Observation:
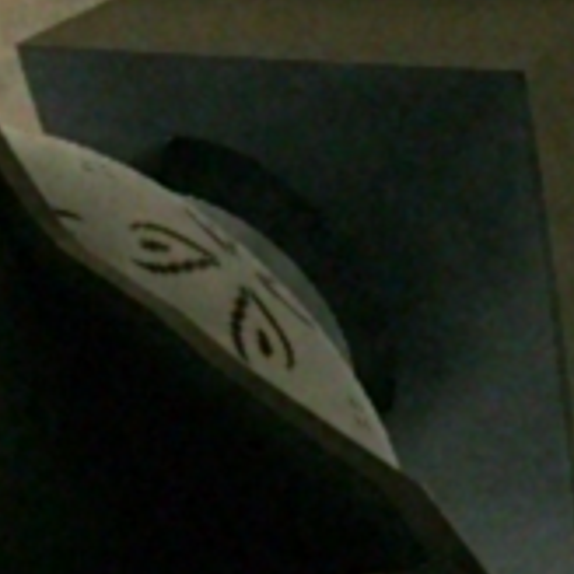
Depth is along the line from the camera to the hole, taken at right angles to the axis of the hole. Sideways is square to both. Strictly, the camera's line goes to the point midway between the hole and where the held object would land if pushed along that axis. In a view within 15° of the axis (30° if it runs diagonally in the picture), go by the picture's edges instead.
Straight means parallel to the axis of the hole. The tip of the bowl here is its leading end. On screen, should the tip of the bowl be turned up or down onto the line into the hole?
down
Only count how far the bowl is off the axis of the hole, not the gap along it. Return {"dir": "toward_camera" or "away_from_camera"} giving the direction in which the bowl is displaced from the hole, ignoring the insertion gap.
{"dir": "toward_camera"}
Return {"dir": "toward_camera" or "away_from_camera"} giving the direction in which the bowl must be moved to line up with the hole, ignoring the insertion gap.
{"dir": "away_from_camera"}
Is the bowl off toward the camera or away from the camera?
toward the camera
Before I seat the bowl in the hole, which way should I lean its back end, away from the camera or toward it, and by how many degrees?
Away from the camera, by 3 degrees.
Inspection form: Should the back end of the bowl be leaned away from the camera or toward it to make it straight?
The back end should be leaned 3° away from the camera.
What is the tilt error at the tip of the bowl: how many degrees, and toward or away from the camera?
3° away from the camera
